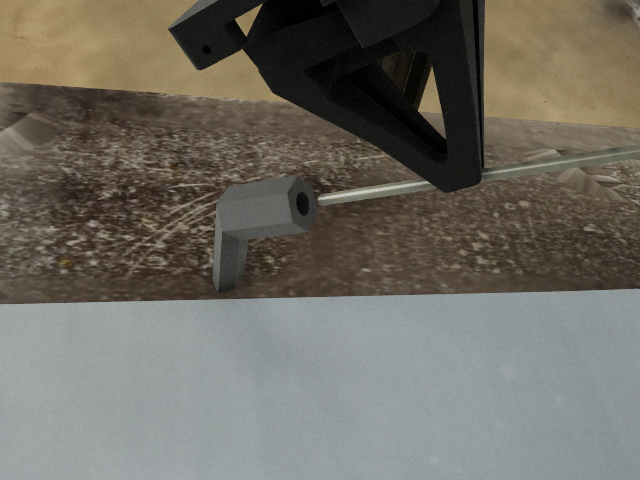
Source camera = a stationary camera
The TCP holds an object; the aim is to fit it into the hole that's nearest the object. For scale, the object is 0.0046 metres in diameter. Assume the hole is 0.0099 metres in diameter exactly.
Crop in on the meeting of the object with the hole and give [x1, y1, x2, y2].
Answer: [270, 140, 370, 240]
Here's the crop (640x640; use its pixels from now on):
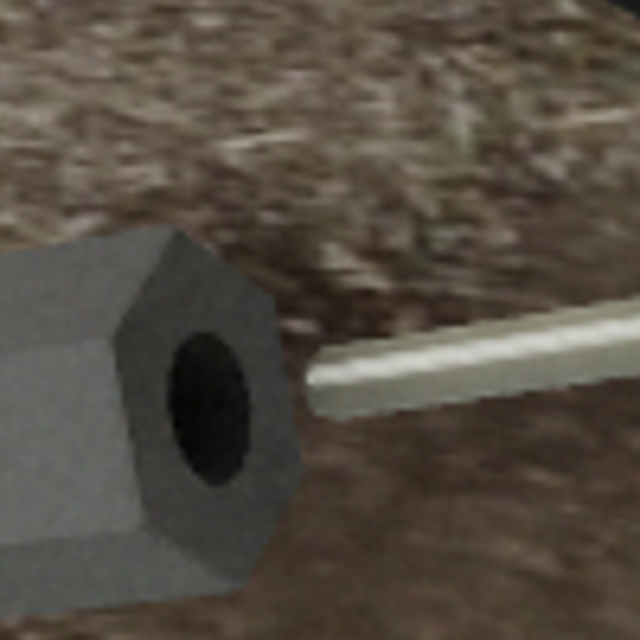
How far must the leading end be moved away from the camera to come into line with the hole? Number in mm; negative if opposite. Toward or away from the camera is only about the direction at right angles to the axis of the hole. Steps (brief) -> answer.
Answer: Leading end at [317, 385], hole at [210, 407]
Gap along the axis ≈ 4.7 mm
Pushed straight in, it lands at [254, 394]
Its miss has a component of 44.7 px away from the camera
Scale that way ≈ 8.2 px/mm
Offset = 44.7 / 8.2 = 5.5 mm
So: -5.5
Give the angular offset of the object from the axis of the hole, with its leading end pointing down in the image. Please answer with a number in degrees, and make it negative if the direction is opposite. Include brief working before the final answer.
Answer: Leading end at [317, 385]
20 mm back along its center line: [599, 342]
If it were straight, that would be at [598, 345]
The difference has a component of 2.5 px up in the image
At about 16.43 px/mm, that's 2.5 / 16.43 = 0.2 mm
Its tail end leans asin(0.2 / 20) = 1° that way, so its leading end points down in the image
So: 1
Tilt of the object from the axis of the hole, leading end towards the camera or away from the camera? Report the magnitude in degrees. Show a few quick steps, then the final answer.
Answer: If it were straight, the object would be seen about 60° from end-on
It's seen about 60° from end-on
Its tail end leans 60 - 60 = 0°
So: 0 deg
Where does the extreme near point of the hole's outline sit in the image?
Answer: [169, 413]
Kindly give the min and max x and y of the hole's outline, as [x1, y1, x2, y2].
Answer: [168, 331, 251, 484]
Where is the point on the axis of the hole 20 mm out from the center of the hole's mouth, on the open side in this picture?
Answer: [489, 367]
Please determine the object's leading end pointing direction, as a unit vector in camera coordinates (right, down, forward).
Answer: [-0.86, 0.10, 0.50]
